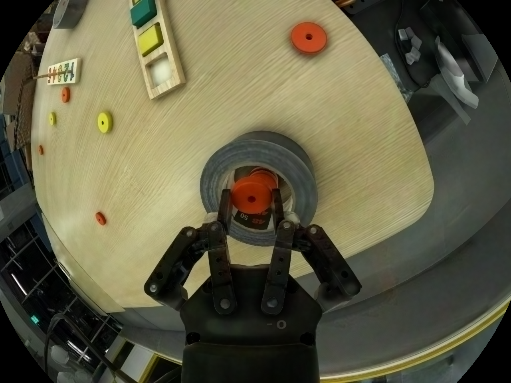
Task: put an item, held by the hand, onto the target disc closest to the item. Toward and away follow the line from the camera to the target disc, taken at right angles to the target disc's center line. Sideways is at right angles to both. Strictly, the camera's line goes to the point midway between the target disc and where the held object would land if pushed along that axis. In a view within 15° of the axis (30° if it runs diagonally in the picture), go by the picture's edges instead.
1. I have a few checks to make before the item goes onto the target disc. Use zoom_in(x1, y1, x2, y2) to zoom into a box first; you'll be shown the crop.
zoom_in(190, 140, 290, 240)
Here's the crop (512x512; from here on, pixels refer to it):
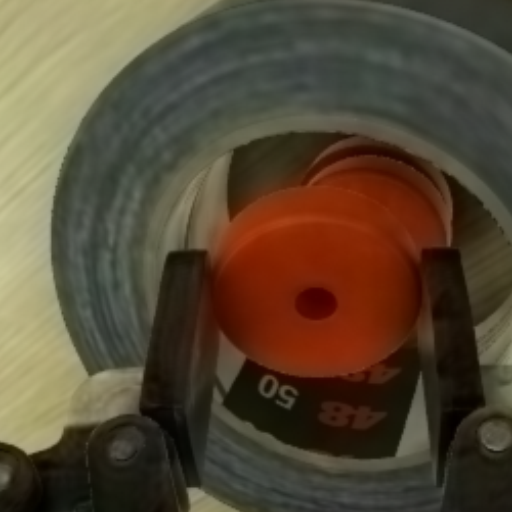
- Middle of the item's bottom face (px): (316, 268)
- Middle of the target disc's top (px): (365, 245)
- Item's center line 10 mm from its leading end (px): (316, 303)
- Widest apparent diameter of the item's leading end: 204 px
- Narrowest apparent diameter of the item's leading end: 161 px
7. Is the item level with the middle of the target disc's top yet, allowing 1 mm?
No
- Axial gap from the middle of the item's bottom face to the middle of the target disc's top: 40.1 mm
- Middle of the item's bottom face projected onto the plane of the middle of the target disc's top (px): (361, 184)
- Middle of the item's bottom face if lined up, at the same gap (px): (322, 337)
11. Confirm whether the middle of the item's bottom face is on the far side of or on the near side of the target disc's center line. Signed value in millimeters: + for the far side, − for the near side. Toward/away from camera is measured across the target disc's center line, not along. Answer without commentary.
-13.0
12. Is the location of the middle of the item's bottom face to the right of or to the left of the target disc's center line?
Left
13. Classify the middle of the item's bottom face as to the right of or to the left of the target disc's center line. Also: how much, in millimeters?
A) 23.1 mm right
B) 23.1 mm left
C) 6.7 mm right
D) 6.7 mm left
D
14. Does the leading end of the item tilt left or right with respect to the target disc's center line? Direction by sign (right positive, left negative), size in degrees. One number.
-16
